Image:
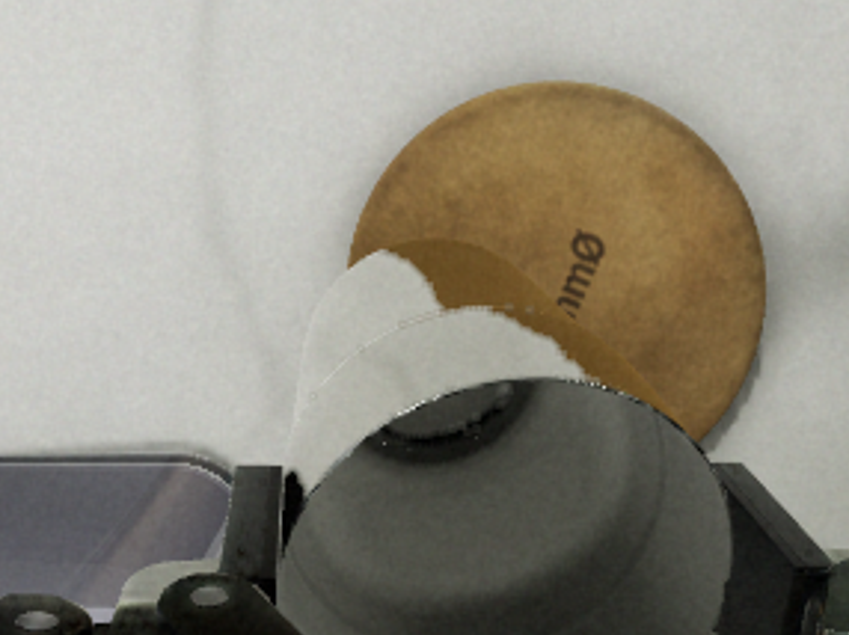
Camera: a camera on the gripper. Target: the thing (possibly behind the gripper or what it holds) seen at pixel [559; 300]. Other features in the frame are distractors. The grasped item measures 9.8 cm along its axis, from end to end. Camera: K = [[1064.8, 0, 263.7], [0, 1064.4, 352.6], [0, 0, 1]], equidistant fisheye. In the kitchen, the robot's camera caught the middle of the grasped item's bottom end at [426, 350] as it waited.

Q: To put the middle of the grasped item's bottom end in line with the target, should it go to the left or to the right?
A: right
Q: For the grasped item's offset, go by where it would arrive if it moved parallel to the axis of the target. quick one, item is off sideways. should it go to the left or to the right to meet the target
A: to the right
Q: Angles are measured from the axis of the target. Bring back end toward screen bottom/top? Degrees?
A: Toward screen top, 6°
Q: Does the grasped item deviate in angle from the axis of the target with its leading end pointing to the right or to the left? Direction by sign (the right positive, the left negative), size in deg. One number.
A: -10
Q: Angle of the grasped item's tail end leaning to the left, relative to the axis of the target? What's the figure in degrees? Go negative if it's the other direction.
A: -10
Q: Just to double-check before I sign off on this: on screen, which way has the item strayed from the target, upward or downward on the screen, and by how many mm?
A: Downward, 10.8 mm
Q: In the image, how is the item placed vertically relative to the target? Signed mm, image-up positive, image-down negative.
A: -10.8 mm
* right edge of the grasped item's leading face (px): [529, 348]
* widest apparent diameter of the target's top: 421 px
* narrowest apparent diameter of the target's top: 414 px
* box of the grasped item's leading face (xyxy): [320, 248, 529, 445]
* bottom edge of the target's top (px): [543, 501]
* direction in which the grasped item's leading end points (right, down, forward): [0.01, -0.36, 0.93]
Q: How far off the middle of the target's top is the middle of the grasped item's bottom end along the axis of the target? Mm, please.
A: Can't tell exactly when looking along the axis: about 0 to 22 mm. A side view would settle it.
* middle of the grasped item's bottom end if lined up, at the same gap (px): [563, 310]
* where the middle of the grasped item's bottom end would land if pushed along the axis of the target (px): [428, 339]
